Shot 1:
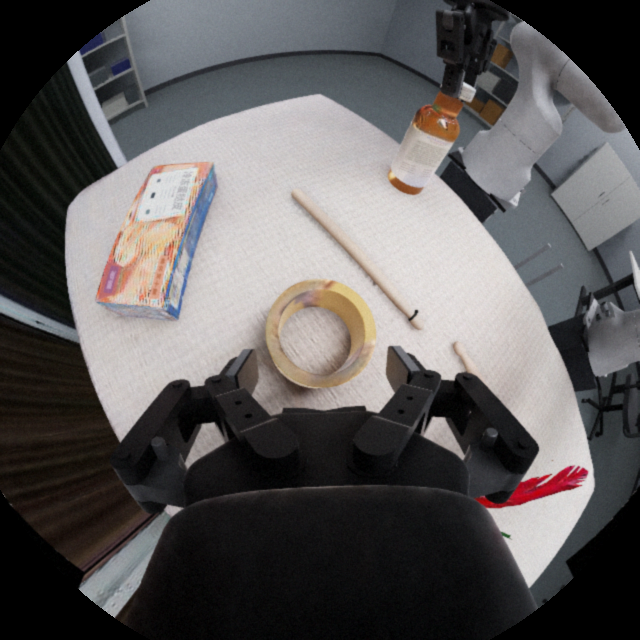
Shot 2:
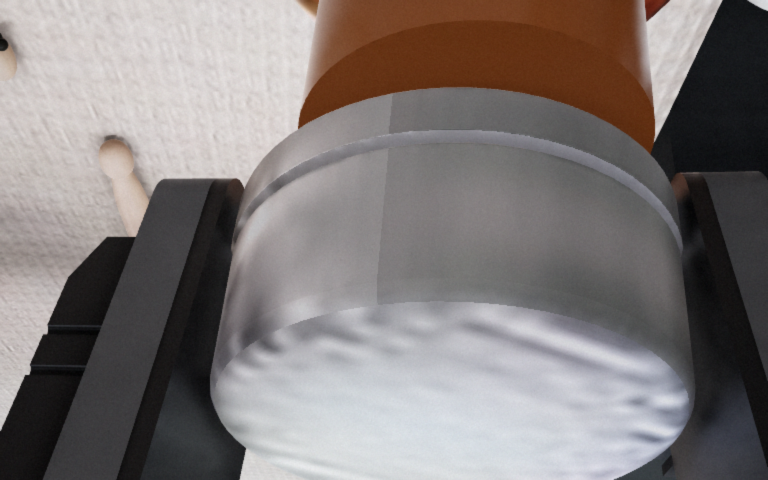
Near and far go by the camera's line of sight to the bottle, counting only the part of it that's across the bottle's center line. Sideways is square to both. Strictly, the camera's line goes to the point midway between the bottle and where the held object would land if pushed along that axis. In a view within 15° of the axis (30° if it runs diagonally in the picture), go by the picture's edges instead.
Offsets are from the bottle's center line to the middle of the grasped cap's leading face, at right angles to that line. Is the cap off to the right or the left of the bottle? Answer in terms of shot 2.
It's off to the left.

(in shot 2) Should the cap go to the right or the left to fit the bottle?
It should go to the right.

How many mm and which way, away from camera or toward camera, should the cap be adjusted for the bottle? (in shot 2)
3.1 mm toward the camera.

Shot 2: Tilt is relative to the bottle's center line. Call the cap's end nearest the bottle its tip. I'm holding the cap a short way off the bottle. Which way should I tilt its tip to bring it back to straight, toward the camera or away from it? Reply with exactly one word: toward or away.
toward
